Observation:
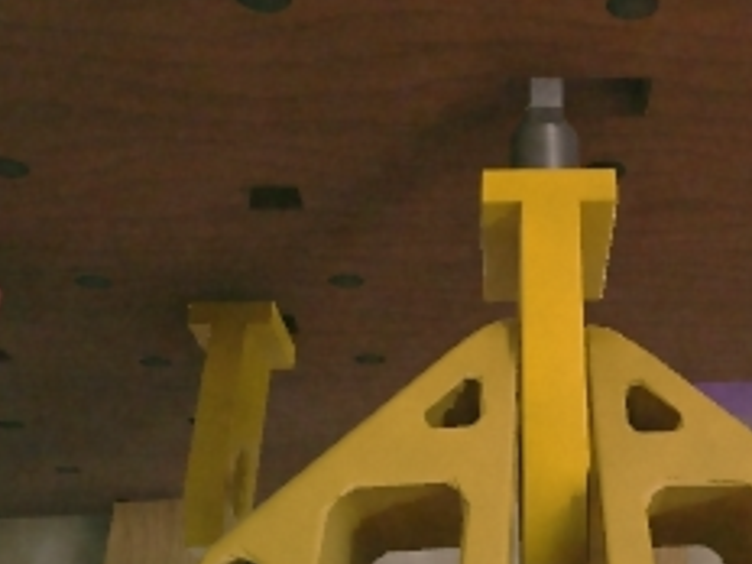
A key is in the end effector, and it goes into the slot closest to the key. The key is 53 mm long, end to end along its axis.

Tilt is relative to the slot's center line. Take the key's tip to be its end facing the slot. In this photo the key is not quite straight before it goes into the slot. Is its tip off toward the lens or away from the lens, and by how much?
Away from the lens, 4°
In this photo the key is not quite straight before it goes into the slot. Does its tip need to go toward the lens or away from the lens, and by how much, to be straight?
Toward the lens, 4°
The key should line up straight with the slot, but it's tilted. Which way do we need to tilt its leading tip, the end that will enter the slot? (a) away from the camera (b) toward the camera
b
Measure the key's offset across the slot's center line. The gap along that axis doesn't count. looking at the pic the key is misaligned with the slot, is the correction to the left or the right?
to the right
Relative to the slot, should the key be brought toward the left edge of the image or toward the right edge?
It should be brought toward the right edge.
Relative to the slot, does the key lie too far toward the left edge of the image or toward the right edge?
It lies too far toward the left edge.
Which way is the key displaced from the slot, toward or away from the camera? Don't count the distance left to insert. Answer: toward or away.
toward
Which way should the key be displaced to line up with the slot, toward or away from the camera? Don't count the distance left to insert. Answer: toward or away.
away
